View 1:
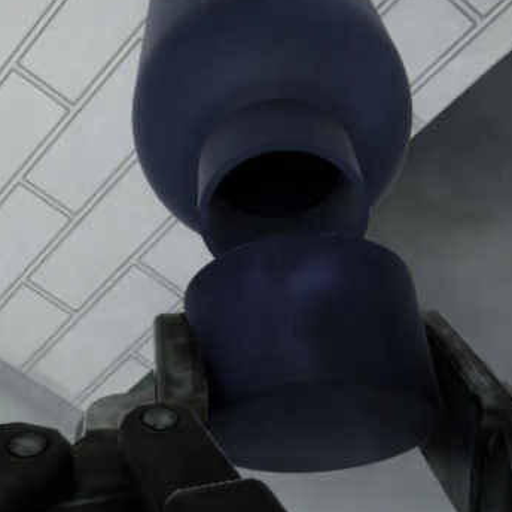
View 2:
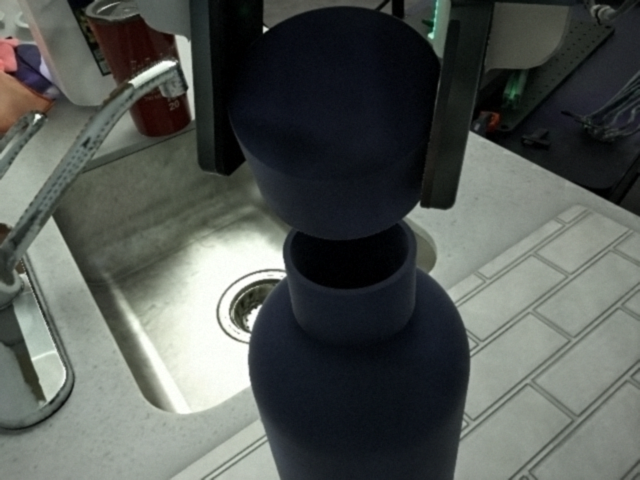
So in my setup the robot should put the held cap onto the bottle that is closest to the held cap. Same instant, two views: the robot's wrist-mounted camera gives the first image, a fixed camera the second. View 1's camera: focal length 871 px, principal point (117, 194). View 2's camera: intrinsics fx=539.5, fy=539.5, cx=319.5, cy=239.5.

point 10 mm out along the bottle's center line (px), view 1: (286, 242)
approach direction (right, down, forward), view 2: [0.09, 0.74, 0.66]
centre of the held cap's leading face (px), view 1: (295, 292)
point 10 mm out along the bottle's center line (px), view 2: (346, 217)
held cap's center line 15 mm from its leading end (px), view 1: (306, 366)
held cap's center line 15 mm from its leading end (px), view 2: (338, 122)
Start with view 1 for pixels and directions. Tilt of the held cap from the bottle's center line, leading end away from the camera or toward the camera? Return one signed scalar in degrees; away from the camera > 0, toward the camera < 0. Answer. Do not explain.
-24
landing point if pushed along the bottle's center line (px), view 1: (283, 216)
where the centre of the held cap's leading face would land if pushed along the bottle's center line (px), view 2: (349, 244)
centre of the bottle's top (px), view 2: (348, 245)
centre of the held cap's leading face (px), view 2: (343, 160)
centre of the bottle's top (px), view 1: (283, 217)
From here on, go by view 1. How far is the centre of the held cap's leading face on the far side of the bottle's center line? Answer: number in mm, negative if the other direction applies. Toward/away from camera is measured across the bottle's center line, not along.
-0.2
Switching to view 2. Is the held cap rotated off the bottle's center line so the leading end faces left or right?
right
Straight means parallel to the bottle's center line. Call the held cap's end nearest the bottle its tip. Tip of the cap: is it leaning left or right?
Right.
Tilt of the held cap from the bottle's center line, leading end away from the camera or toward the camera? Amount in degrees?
23 deg away
